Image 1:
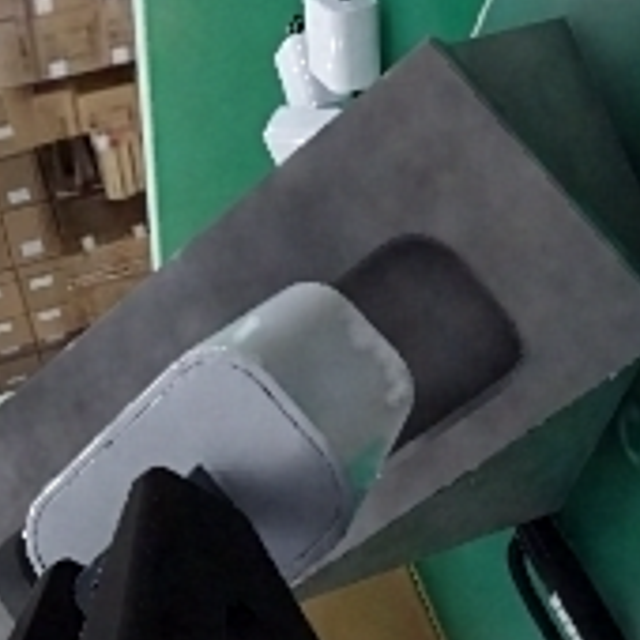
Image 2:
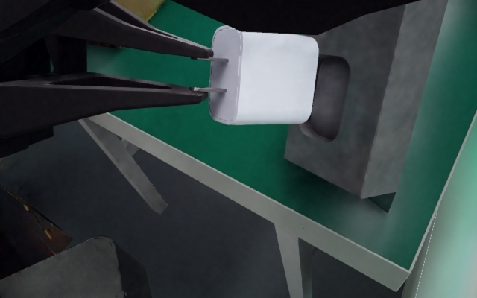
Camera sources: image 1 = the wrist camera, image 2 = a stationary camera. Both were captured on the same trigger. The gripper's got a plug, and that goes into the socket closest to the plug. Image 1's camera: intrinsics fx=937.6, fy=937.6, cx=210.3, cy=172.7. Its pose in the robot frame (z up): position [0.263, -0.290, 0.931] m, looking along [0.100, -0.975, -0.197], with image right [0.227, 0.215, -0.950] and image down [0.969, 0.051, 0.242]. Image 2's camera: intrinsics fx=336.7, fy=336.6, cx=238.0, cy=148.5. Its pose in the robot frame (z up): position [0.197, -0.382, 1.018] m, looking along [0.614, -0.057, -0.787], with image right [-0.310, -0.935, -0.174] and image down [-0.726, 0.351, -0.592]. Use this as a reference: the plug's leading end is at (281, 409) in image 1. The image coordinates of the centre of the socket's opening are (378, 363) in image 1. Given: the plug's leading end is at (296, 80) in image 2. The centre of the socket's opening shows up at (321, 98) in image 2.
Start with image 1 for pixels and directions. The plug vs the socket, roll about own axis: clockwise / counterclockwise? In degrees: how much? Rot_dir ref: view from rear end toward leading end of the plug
Counterclockwise, 5°

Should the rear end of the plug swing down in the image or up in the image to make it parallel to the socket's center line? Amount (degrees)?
0°

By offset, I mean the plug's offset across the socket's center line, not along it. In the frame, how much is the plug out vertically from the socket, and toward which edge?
1.8 mm, toward the bottom edge

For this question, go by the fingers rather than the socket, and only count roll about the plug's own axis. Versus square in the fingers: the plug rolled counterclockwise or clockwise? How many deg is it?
Counterclockwise, 6°

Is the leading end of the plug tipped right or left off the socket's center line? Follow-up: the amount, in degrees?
Right, 1°
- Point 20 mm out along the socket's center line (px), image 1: (356, 395)
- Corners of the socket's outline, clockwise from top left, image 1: (228, 364), (422, 211), (547, 361), (336, 506)
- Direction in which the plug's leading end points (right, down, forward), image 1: [0.36, -0.07, 0.93]
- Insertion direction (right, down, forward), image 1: [0.34, -0.07, 0.94]
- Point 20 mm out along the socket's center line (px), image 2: (294, 97)
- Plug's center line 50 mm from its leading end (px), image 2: (208, 74)
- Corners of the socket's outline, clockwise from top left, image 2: (309, 52), (353, 57), (335, 147), (296, 131)
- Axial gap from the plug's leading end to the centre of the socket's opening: 25.7 mm
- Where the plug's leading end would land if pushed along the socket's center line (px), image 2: (332, 83)
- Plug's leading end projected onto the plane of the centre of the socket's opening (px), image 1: (318, 366)
